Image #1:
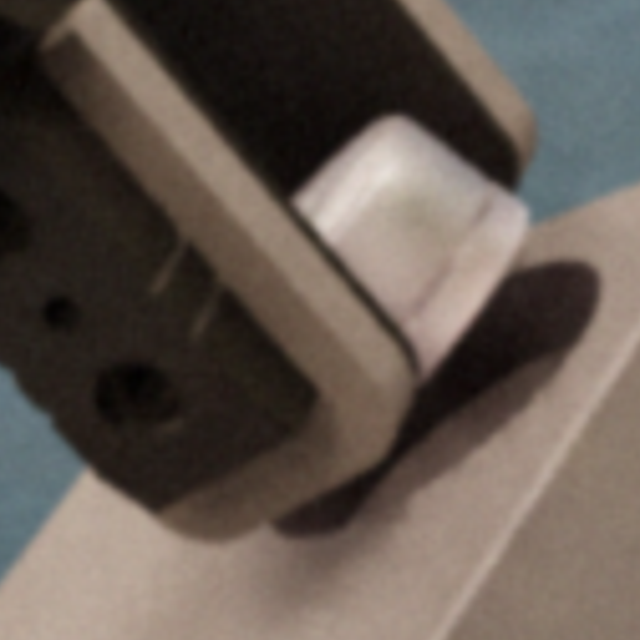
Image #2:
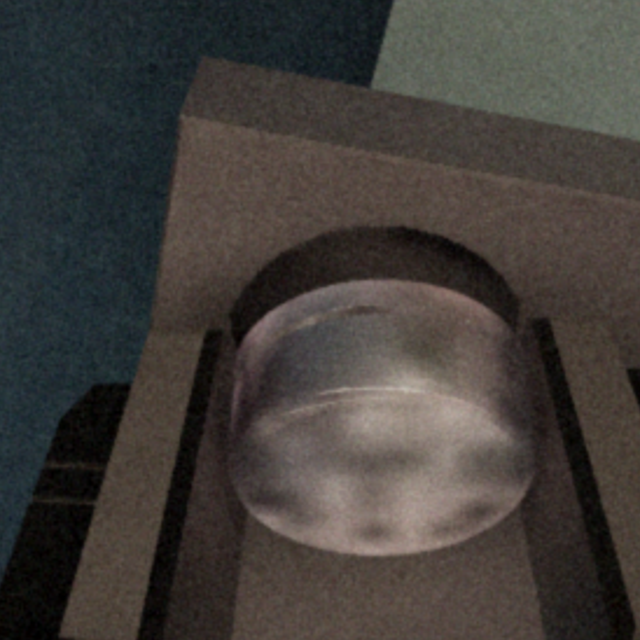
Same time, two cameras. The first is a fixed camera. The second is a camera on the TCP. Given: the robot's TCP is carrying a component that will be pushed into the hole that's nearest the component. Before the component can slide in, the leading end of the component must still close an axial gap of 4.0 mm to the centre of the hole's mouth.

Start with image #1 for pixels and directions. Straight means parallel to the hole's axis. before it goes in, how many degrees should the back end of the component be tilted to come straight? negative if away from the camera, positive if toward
+8°

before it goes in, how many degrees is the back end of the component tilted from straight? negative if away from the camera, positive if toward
-8°

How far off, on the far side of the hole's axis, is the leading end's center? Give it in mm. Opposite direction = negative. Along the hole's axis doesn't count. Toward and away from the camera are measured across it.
-0.4
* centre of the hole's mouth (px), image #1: (431, 397)
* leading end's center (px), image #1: (403, 355)
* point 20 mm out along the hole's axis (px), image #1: (266, 194)
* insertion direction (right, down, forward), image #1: [0.62, 0.73, 0.29]
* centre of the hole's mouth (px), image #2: (376, 360)
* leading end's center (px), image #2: (379, 380)
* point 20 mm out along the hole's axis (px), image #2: (383, 499)
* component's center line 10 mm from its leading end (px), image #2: (382, 466)
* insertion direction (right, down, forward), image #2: [-0.05, -0.36, 0.93]
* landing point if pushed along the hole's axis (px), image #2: (378, 356)
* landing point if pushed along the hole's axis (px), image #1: (436, 395)
